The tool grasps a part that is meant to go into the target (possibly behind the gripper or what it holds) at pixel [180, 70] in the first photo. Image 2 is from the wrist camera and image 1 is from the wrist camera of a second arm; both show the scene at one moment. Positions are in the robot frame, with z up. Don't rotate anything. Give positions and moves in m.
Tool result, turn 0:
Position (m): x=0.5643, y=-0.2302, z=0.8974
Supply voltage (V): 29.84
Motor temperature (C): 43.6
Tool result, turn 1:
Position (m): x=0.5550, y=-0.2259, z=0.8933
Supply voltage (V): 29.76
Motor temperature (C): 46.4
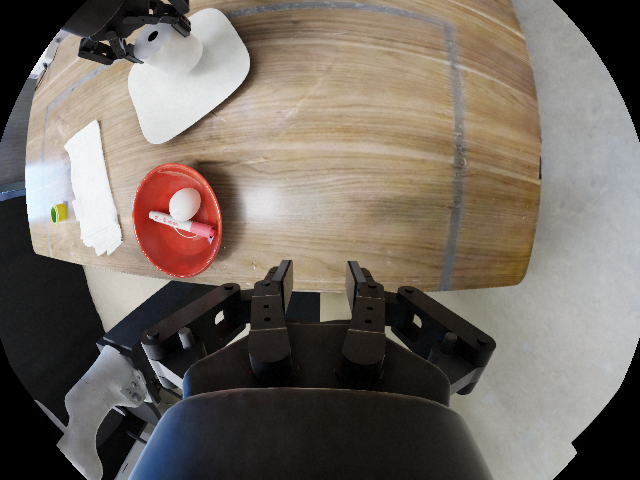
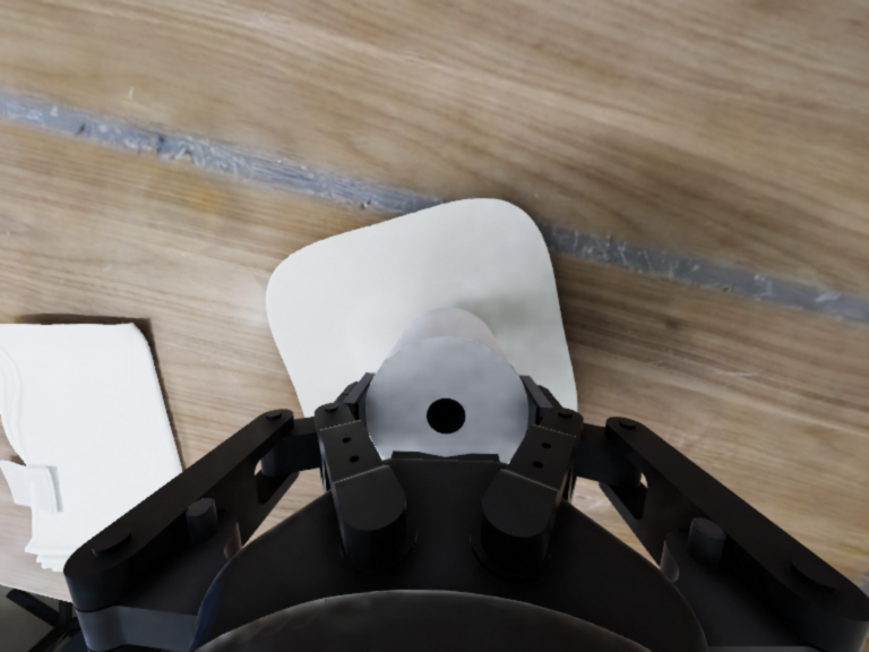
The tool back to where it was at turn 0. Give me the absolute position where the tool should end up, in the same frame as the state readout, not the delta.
x=0.5643, y=-0.2302, z=0.8974
